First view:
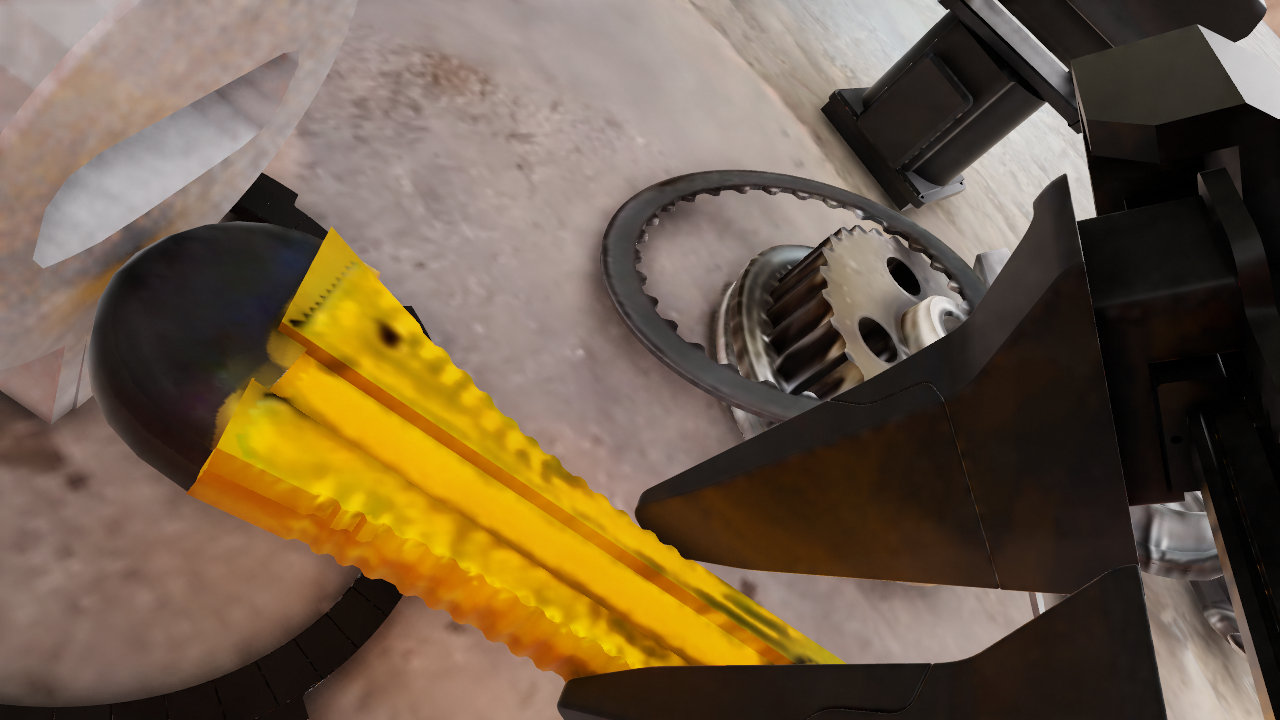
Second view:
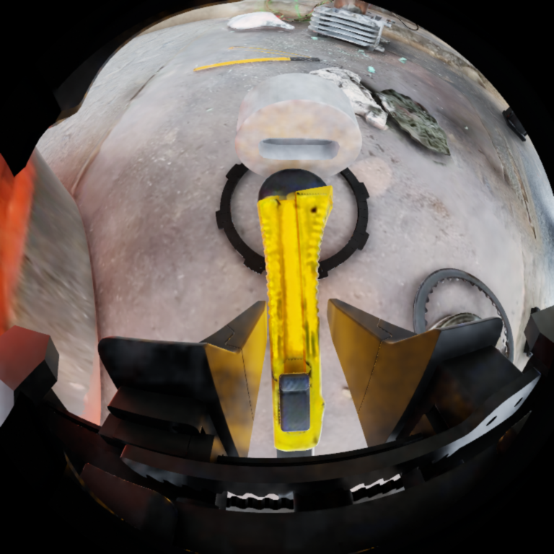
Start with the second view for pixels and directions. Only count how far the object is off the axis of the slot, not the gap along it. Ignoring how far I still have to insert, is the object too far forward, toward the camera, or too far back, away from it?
It's too far back.
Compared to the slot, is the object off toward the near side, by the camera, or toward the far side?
Toward the far side, 20.5 mm.
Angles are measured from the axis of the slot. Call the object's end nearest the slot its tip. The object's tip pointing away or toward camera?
away
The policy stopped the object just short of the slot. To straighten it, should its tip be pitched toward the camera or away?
Its tip should be pitched toward the camera.
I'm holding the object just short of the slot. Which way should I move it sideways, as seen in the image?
Right.
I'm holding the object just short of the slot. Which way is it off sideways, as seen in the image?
Left.
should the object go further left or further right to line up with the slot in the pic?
further right
